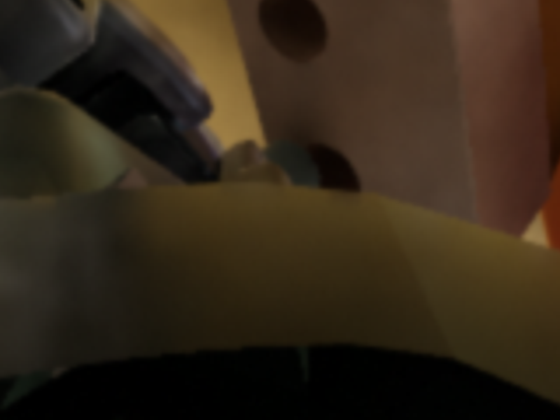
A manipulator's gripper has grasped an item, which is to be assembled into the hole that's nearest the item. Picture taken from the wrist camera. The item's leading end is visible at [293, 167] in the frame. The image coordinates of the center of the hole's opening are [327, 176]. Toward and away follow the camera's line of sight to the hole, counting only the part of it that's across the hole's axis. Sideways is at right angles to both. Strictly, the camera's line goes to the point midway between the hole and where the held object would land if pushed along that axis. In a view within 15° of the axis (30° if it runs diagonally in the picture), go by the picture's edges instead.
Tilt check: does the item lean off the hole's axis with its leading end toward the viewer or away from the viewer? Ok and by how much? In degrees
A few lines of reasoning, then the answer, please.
If it were straight, the item would be seen about 51° from end-on
It's seen about 46° from end-on
Its back end leans 51 - 46 = 5° toward the viewer, so its leading end points away from the viewer
So: Away, 5°
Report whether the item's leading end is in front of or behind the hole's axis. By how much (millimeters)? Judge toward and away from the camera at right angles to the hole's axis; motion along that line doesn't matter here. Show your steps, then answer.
Leading end at [293, 167], hole at [327, 176]
Gap along the axis ≈ 1.8 mm
Pushed straight in, it lands at [297, 163]
Its miss has a component of 13.3 px away from the viewer
Scale that way ≈ 2.81 px/mm
Offset = 13.3 / 2.81 = 4.7 mm
So: Behind, 4.7 mm
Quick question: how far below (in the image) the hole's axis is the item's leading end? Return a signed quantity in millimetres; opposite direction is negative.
-6.9
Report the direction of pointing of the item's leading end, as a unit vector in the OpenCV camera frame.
[0.56, -0.54, 0.63]
